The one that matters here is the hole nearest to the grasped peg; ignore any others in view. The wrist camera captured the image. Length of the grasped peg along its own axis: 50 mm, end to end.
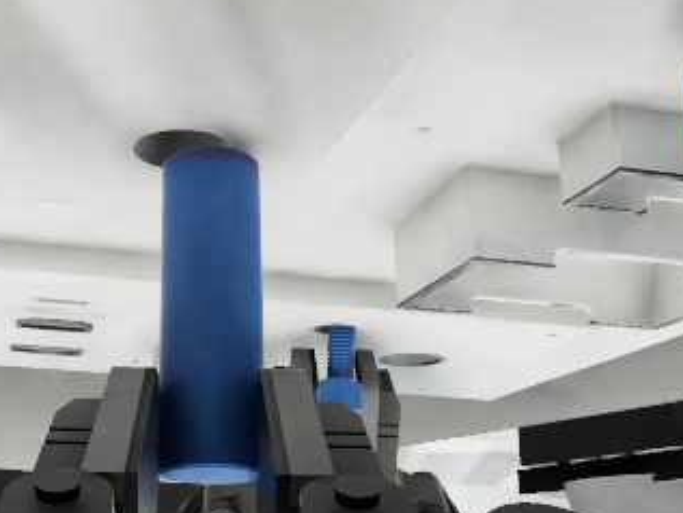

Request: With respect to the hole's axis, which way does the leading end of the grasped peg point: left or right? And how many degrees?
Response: Left, 1°

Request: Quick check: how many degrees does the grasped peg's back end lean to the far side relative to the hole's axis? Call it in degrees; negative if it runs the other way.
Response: -3

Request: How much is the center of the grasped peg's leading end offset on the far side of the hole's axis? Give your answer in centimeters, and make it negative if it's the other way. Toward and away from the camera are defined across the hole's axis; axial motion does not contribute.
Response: -0.08

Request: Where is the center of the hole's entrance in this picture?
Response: (184,151)

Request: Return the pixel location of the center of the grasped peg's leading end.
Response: (211,165)

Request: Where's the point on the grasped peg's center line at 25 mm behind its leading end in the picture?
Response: (210,311)

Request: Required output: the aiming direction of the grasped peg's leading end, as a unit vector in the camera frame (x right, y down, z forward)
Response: [0.01, -0.93, 0.37]

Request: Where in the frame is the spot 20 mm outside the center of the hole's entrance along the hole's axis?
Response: (180,266)

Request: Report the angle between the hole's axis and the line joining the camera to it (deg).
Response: 67°

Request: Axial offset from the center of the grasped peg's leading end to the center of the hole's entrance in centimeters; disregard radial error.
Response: 0.27 cm

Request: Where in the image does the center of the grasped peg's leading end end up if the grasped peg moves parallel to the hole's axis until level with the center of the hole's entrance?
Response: (211,150)
